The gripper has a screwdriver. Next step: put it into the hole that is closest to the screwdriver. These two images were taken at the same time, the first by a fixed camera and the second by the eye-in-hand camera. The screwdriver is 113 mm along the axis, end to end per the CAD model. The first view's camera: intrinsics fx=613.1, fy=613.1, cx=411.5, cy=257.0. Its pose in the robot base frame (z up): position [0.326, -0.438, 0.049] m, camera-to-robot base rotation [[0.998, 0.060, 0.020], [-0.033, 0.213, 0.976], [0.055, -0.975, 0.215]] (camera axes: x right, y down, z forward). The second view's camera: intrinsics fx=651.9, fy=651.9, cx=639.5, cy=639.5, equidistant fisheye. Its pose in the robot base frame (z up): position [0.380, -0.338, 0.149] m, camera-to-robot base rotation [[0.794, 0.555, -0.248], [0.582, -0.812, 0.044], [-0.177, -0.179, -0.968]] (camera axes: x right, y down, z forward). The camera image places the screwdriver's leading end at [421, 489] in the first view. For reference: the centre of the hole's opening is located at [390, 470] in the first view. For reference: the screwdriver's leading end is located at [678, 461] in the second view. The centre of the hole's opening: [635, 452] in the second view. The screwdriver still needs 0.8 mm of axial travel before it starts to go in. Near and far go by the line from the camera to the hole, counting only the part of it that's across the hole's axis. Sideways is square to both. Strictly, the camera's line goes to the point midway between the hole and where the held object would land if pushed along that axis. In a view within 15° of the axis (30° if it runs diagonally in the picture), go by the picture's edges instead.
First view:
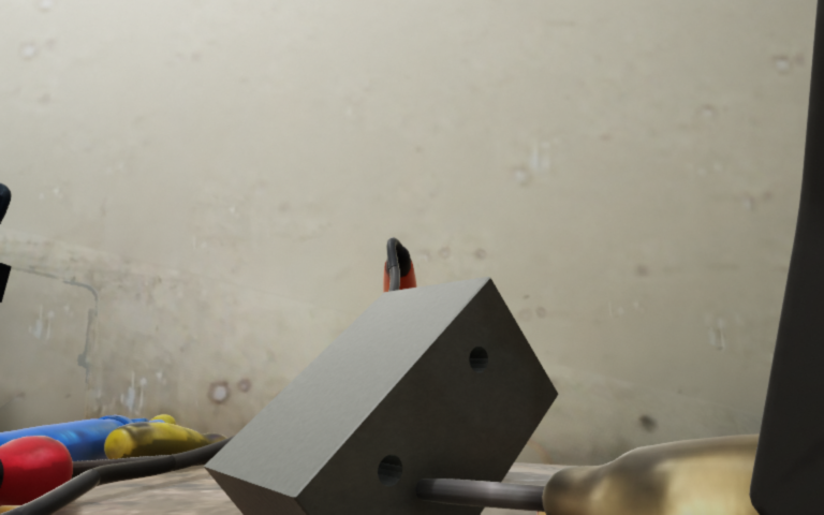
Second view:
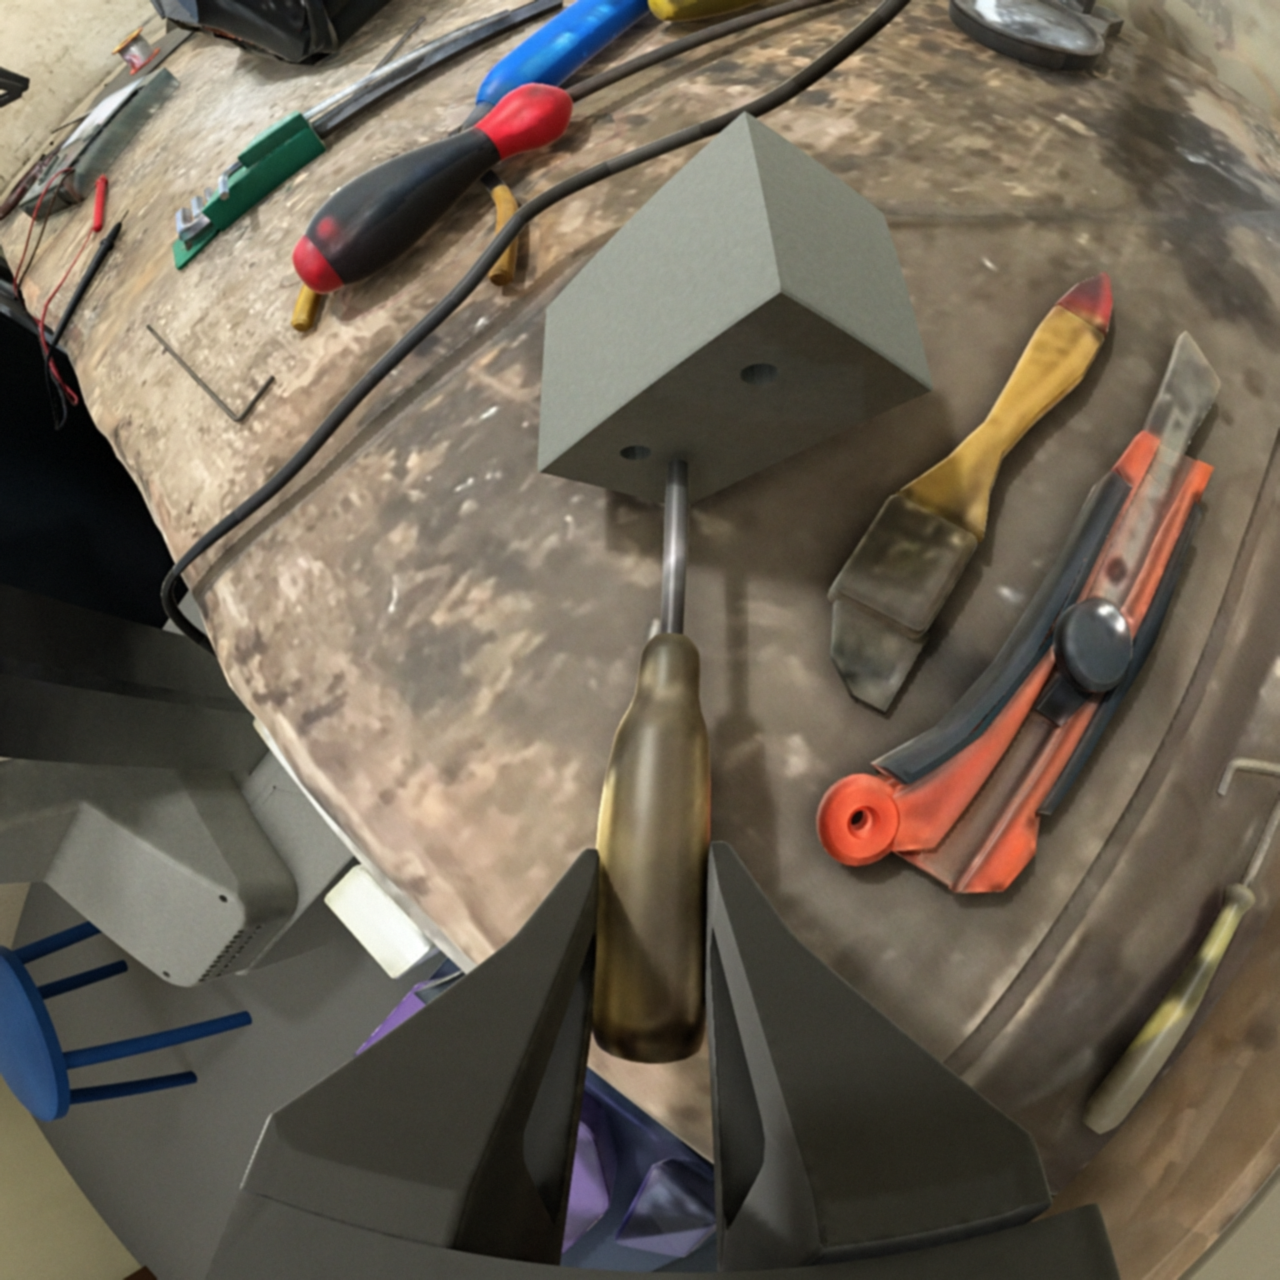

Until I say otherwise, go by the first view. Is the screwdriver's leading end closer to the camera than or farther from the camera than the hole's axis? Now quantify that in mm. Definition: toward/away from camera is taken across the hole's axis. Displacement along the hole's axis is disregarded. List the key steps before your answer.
The first view: leading end at [421, 489], hole at [390, 470]
The second view: leading end at [678, 461], hole at [635, 452]
Let g be the gap along the axis, d the offset away from the first view's camera, and s the offset downward in the first view
s ≈ 2.3 mm
In the first view it looks 7.3 mm out along the axis: 0.62 g + 0.79 d - 0.01 s = 7.3
In the second view it looks 1.9 mm out along the axis: 0.89 g + 0.01 d + 0.46 s = 1.9
Solving: g = 0.8 mm, d = 8.6 mm
Answer: Farther, 8.6 mm
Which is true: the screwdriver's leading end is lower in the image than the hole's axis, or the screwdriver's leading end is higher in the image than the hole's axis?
Lower
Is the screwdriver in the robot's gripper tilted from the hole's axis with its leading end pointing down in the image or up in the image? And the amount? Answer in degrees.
Down, 5 deg
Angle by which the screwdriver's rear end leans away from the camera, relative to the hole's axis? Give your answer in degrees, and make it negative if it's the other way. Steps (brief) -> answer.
If it were straight, the screwdriver would be seen about 41° from end-on
It's seen about 38° from end-on
Its rear end leans 41 - 38 = 3° closer to the camera, so its leading end points farther from the camera
Answer: -3
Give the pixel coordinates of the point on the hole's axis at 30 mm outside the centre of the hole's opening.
[495, 493]
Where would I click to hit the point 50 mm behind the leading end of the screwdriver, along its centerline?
[621, 504]
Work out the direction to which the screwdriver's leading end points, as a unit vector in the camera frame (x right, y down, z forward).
[-0.60, 0.24, 0.76]
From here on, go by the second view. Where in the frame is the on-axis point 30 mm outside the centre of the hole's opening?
[638, 596]
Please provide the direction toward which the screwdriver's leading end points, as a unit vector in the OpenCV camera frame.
[0.04, -0.96, 0.28]
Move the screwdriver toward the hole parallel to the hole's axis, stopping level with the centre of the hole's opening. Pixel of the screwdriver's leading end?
[677, 458]
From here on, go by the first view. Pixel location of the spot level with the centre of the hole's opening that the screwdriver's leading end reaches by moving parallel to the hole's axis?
[418, 488]
